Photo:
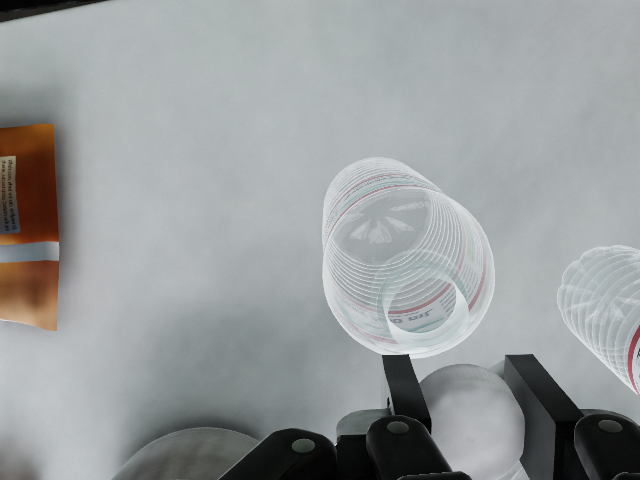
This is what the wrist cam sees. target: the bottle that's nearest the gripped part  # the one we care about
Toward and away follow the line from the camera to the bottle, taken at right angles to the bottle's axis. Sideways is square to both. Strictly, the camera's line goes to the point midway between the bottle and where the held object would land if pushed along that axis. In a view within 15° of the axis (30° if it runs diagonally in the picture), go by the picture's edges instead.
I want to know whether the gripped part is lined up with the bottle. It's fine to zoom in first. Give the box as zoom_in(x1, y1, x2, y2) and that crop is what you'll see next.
zoom_in(280, 170, 590, 480)
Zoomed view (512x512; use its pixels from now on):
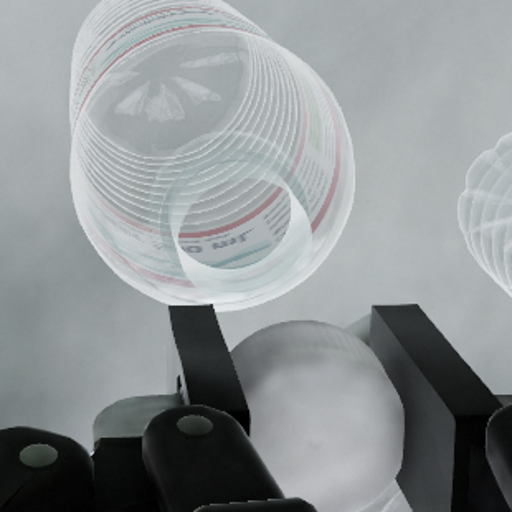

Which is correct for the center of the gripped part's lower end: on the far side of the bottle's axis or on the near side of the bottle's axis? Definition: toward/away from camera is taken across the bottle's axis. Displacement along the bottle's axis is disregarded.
Far side

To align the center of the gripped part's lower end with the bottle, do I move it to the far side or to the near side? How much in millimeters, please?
15 mm to the near side
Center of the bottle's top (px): (235, 223)
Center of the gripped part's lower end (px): (299, 404)
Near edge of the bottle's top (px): (204, 156)
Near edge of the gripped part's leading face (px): (263, 328)
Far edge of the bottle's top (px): (265, 287)
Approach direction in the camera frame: [0.00, -0.22, 0.98]
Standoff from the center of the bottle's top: 41 mm
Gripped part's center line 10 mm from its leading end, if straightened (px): (314, 439)
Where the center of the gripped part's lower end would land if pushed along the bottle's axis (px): (252, 298)
